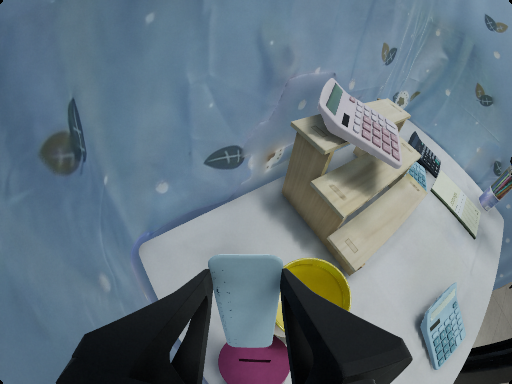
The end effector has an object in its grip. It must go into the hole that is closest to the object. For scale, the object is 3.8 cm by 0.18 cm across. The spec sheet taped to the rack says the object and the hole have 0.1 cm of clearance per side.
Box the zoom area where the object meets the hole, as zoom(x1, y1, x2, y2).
zoom(170, 204, 350, 384)
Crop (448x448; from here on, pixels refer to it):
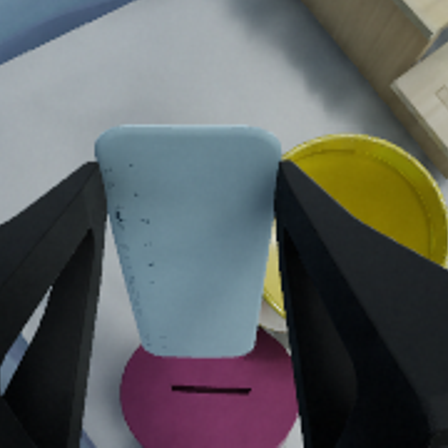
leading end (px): [198, 356]
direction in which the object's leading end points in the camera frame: [0.00, 0.88, 0.48]

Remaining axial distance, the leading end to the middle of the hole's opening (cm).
Unclear at this size: roughly 7.2 to 10.2 cm. A closer look would settle it.
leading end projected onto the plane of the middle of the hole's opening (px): [206, 414]

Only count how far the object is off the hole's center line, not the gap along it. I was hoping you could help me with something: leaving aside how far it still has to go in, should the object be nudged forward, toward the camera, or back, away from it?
back

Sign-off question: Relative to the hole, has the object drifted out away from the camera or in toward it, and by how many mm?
In toward the camera, 13 mm

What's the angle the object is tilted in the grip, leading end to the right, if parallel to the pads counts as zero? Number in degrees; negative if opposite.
0

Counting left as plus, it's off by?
3 mm

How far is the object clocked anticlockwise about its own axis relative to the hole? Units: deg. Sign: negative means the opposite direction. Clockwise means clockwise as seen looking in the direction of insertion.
4

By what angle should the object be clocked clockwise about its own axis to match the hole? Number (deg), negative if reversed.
4
